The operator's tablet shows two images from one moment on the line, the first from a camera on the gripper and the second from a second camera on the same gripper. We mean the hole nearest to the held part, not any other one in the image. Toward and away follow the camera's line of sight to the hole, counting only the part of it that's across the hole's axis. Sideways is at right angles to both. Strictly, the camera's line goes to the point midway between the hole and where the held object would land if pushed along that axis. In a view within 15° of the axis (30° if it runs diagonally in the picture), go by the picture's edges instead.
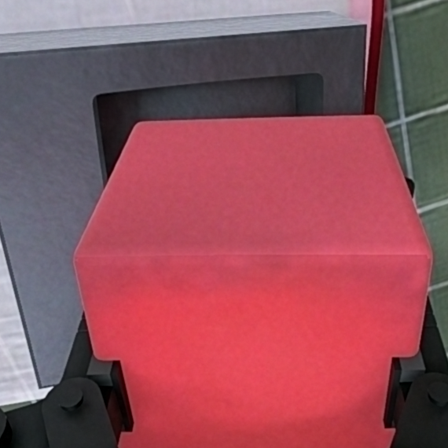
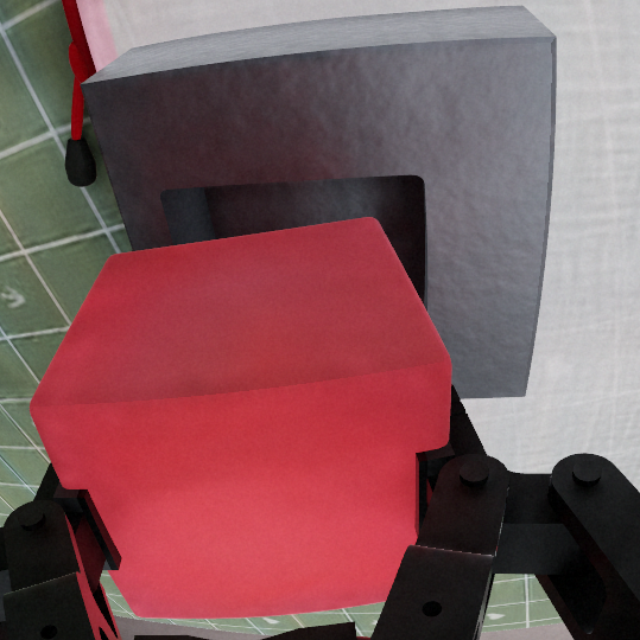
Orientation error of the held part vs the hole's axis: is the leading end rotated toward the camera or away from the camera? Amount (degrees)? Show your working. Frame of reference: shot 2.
If it were straight, the held part would be seen about 45° from end-on
It's seen about 33° from end-on
Its tail end leans 45 - 33 = 12° toward the camera, so its leading end points away from the camera
Final answer: away, 12°
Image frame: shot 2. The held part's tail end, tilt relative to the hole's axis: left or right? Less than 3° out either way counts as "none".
right
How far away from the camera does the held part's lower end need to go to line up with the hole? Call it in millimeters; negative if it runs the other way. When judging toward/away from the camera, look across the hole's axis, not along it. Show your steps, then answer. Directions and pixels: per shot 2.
Shot 2: leading end at [259, 345], hole at [302, 289]
Shot 1: leading end at [257, 214], hole at [218, 188]
Let g be the gap along the axis, d the offset away from shot 2's camera, and s the offset to the right in shot 2
s ≈ -8.0 mm
In shot 2 it looks 18.5 mm out along the axis: 0.63 g + 0.78 d + 0.03 s = 18.5
In shot 1 it looks 12.9 mm out along the axis: 0.41 g - 0.72 d - 0.56 s = 12.9
Solving: g = 25.9 mm, d = 3.1 mm
Final answer: -3.1
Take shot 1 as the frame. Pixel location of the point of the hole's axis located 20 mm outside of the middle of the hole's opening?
[228, 211]
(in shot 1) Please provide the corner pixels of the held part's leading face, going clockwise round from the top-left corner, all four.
[131, 116], [380, 113], [361, 295], [158, 297]
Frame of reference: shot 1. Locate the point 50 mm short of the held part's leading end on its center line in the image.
[256, 326]
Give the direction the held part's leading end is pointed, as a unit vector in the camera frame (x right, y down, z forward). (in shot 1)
[0.00, -0.56, 0.83]
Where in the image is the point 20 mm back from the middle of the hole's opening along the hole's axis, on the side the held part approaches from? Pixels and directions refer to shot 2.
[292, 331]
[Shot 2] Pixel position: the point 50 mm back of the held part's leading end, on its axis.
[260, 471]
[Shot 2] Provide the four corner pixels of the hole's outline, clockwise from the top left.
[157, 190], [424, 173], [427, 373], [211, 371]
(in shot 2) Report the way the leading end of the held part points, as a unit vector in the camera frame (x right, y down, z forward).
[0.02, -0.38, 0.93]
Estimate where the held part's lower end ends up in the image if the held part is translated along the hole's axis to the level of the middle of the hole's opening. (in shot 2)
[276, 290]
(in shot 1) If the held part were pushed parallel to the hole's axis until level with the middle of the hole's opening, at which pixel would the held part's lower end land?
[241, 184]
